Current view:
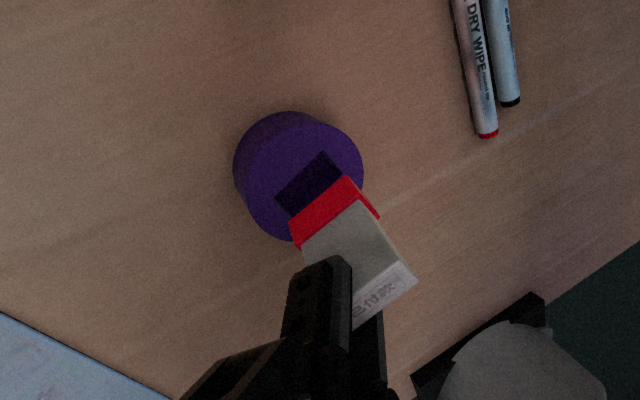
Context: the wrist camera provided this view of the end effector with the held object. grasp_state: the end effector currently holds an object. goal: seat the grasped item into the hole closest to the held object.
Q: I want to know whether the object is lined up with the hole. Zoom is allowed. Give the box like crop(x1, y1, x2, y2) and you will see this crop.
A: crop(220, 70, 510, 360)
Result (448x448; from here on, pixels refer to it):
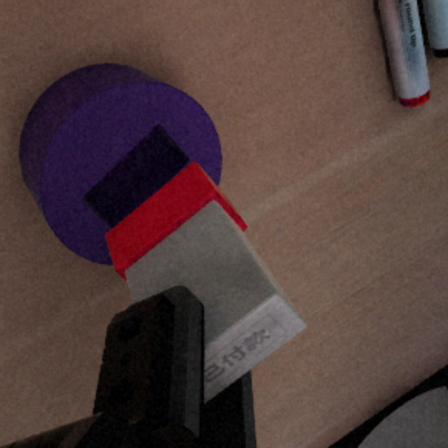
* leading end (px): (165, 214)
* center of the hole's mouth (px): (136, 179)
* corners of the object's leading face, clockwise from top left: (103, 234), (194, 159), (226, 195), (138, 266)
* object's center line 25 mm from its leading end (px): (186, 257)
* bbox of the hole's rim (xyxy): [80, 122, 190, 233]
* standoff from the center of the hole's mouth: 34.9 mm
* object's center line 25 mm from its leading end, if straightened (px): (200, 248)
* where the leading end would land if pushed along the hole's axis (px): (127, 178)
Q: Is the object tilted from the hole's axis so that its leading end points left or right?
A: right
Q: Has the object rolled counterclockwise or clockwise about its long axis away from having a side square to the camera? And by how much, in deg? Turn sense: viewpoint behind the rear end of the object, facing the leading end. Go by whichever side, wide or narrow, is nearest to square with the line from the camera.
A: 16° counterclockwise
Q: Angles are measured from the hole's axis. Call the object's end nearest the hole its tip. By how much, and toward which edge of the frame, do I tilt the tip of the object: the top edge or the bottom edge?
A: 5° toward the bottom edge
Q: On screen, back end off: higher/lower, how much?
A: Lower, 5°
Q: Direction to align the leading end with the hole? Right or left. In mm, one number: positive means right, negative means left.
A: +3.7
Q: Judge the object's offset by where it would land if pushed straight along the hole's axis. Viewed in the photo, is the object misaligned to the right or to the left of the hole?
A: Left
